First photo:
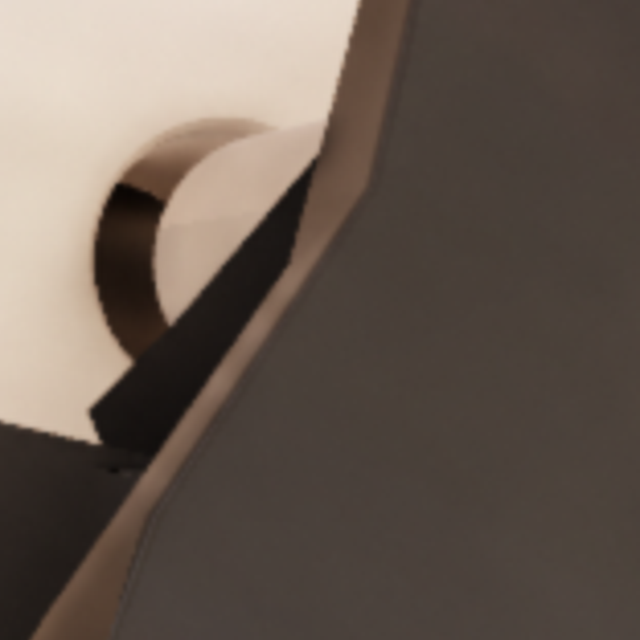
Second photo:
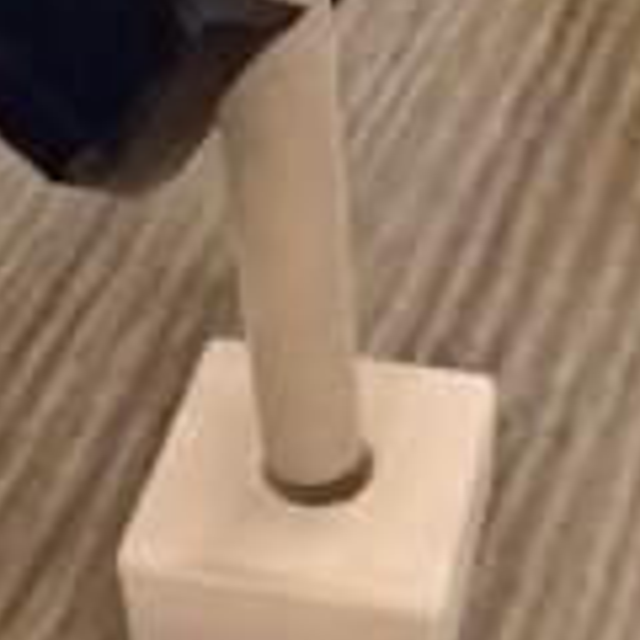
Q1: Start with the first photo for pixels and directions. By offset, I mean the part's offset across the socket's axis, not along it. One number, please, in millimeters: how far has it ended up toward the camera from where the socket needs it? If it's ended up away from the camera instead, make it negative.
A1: -0.7 mm
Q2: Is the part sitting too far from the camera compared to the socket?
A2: Yes
